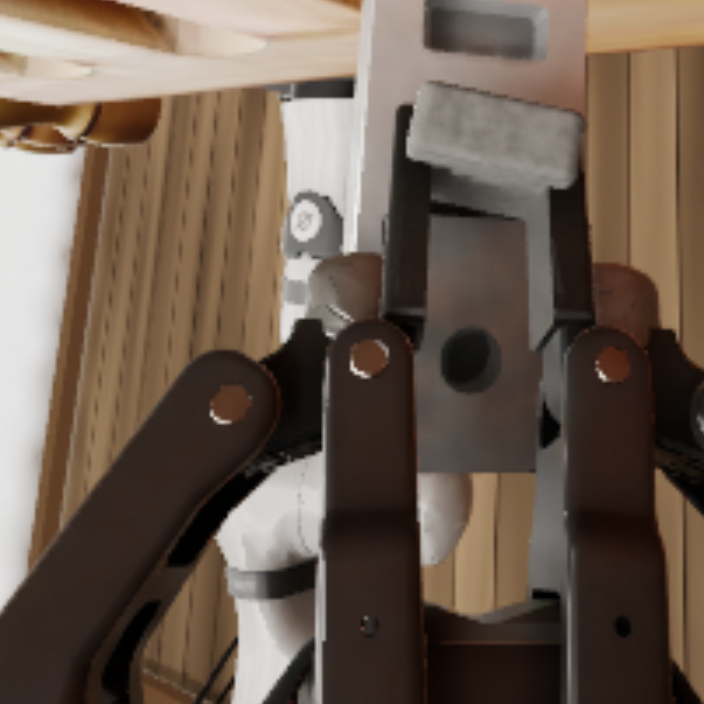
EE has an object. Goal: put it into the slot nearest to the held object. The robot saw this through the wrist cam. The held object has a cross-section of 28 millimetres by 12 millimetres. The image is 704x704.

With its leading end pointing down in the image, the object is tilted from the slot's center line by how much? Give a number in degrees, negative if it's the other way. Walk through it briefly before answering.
Leading end at (474, 181)
30 mm back along its center line: (491, 146)
If it were straight, that would be at (513, 172)
The difference has a component of 25.8 px up in the image
At about 5.82 px/mm, that's 25.8 / 5.82 = 4.4 mm
Its back end leans asin(4.4 / 30) = 8° that way, so its leading end points down in the image
Answer: 8
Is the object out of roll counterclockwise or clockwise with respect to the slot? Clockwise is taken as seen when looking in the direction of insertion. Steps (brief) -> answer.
Across its leading end, its midline runs from (411, 167) to (538, 195)
Matched to the slot, that would run from (410, 178) to (538, 184)
So it's rolled about 10° clockwise
Answer: clockwise
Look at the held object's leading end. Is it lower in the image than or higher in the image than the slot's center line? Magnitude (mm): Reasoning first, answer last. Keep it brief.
Leading end at (474, 181), slot at (479, 186)
Gap along the axis ≈ 7.1 mm
Pushed straight in, it lands at (467, 183)
Its miss has a component of 3.5 px up in the image
Scale that way ≈ 4.62 px/mm
Offset = 3.5 / 4.62 = 0.8 mm
Answer: 0.8 mm higher
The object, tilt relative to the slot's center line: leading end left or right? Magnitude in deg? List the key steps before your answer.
Leading end at (474, 181)
30 mm back along its center line: (491, 146)
If it were straight, that would be at (513, 172)
The difference has a component of 21.6 px left
At about 5.61 px/mm, that's 21.6 / 5.61 = 3.9 mm
Its back end leans asin(3.9 / 30) = 7° that way, so its leading end points right
Answer: 7° right
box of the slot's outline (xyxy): [411, 151, 544, 221]
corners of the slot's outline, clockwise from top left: (415, 151), (544, 160), (542, 221), (411, 214)
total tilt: 11°
